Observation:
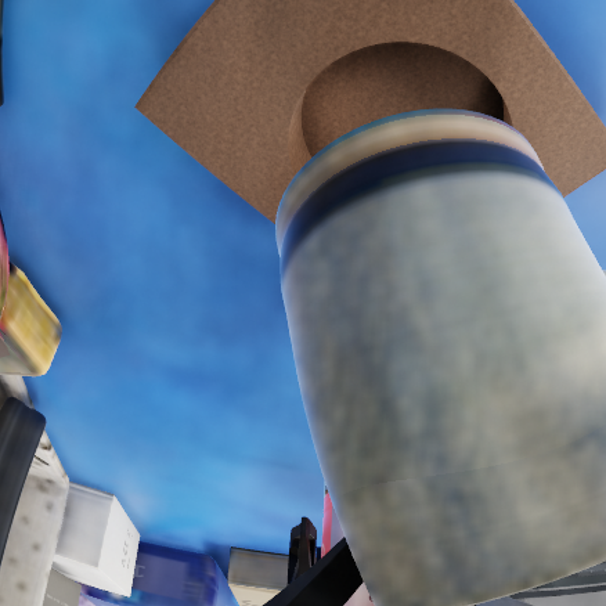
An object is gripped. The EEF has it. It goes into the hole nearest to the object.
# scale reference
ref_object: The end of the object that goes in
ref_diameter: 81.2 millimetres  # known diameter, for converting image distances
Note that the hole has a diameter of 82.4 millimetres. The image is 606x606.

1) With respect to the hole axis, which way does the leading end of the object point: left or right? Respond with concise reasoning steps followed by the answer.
Leading end at (412, 216)
50 mm back along its center line: (466, 372)
If it were straight, that would be at (416, 348)
The difference has a component of 52.1 px right
At about 4.29 px/mm, that's 52.1 / 4.29 = 12.1 mm
Its rear end leans asin(12.1 / 50) = 14° that way, so its leading end points left
=> left
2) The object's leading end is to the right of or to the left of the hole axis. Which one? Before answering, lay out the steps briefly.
Leading end at (412, 216), hole at (400, 152)
Gap along the axis ≈ 40.9 mm
Pushed straight in, it lands at (412, 152)
Its miss has a component of 11.5 px right
Scale that way ≈ 2.77 px/mm
Offset = 11.5 / 2.77 = 4.2 mm
=> right
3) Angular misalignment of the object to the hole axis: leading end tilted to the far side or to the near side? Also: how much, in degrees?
near side, 16 deg
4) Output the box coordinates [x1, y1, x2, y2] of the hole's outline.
[288, 41, 513, 242]
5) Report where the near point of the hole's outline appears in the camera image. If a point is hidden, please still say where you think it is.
(404, 40)
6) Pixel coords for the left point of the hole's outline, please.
(288, 153)
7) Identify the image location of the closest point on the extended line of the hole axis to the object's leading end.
(398, 217)
